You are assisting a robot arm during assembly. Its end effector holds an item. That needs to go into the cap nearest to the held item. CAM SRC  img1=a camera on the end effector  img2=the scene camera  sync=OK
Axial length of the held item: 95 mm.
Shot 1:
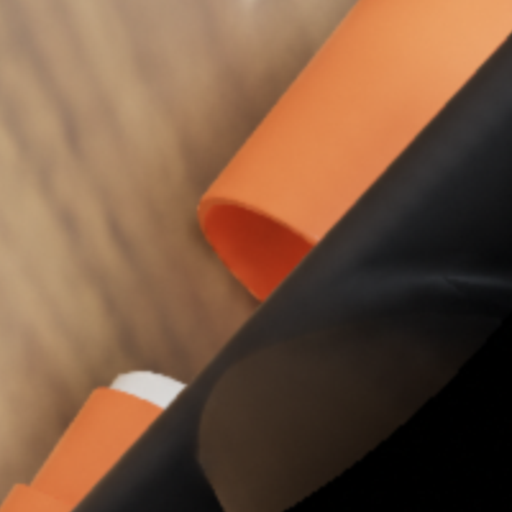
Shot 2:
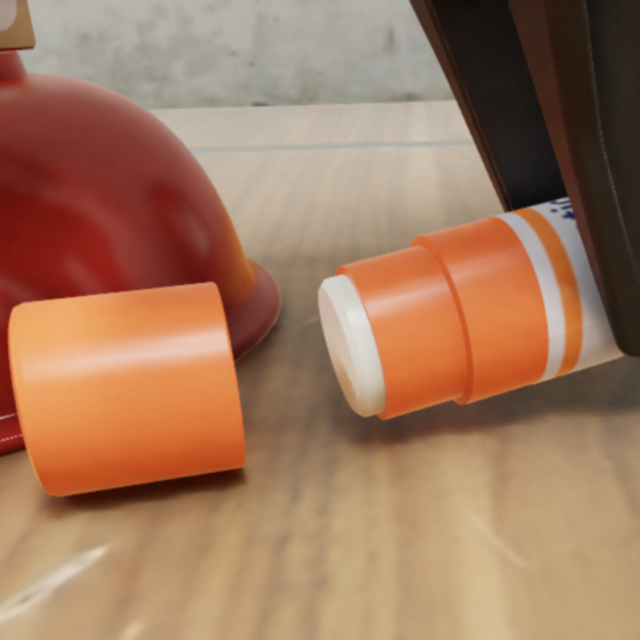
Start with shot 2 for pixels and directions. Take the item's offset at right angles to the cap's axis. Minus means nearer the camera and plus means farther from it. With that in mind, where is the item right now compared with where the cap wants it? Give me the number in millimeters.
+1.2 mm

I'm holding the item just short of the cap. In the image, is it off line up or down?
up

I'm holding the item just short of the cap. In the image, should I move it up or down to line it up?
down

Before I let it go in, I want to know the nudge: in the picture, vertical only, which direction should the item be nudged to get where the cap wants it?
Down

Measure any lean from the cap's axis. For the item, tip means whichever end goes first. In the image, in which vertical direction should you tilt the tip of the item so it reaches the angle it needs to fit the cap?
Up

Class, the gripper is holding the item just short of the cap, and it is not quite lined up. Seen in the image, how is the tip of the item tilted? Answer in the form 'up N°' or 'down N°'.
down 8°

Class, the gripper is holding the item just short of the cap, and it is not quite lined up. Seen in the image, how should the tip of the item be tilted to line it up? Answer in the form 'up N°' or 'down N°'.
up 8°

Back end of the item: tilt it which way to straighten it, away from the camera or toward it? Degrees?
Away from the camera, 2°

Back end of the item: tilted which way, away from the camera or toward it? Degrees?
Toward the camera, 2°
